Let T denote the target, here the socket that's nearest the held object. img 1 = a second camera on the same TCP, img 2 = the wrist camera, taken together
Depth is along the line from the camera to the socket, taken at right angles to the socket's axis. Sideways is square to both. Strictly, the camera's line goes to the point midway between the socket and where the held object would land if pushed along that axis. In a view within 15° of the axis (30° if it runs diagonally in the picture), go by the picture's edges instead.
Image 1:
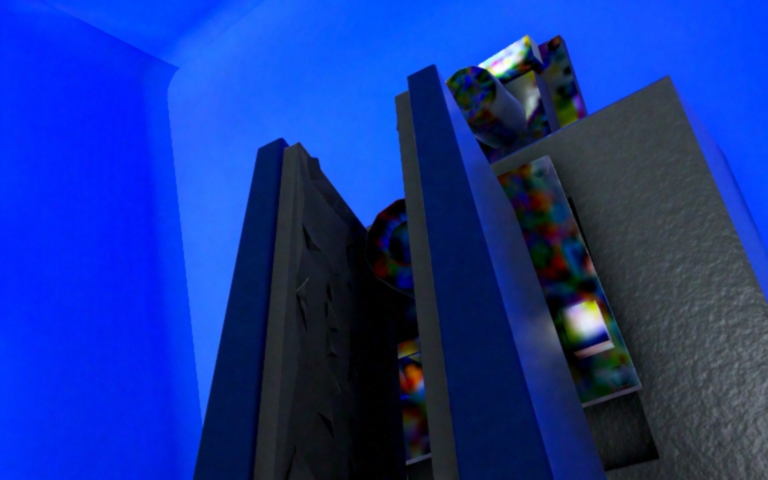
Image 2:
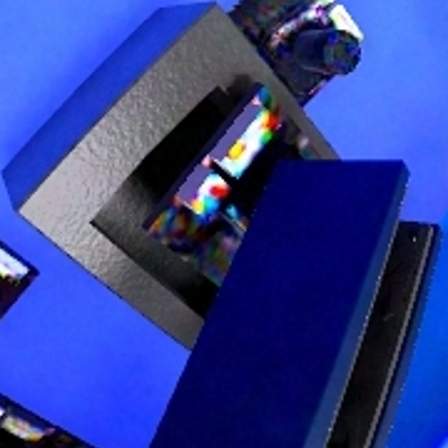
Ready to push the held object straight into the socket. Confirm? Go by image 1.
Not yet. Tilt the held object's rear end 9 degrees down in the image and 9 degrees away from the camera, pivoting on its leading end. Turn it 3 degrees clockwise, as seen from its rear end. Shift the held object 6.9 mm down in the image and 1.5 mm toward the camera. Then push it straight in.
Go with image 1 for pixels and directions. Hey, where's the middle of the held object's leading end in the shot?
[476, 311]
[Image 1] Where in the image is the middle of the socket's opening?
[491, 360]
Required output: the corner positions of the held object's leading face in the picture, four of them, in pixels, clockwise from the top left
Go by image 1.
[347, 250], [552, 162], [642, 388], [396, 468]
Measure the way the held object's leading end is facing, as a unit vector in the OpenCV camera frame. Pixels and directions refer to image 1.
[0.42, 0.34, 0.84]
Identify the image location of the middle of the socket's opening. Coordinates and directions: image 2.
[211, 210]
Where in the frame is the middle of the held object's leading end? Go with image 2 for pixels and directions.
[248, 200]
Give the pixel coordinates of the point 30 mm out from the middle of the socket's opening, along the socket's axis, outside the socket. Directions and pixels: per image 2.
[277, 253]
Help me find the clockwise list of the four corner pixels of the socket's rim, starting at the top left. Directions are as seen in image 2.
[216, 82], [318, 202], [209, 324], [86, 221]
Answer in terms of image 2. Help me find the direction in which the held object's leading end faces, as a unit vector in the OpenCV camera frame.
[-0.63, -0.36, 0.69]
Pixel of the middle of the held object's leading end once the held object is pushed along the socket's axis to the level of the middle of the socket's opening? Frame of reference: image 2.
[237, 195]
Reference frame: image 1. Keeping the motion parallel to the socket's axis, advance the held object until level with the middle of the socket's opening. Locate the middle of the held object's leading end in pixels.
[492, 315]
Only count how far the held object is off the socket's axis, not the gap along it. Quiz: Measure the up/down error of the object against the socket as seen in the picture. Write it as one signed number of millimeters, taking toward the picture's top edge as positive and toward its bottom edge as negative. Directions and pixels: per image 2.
+6.0 mm
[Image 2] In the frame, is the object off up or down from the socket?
up
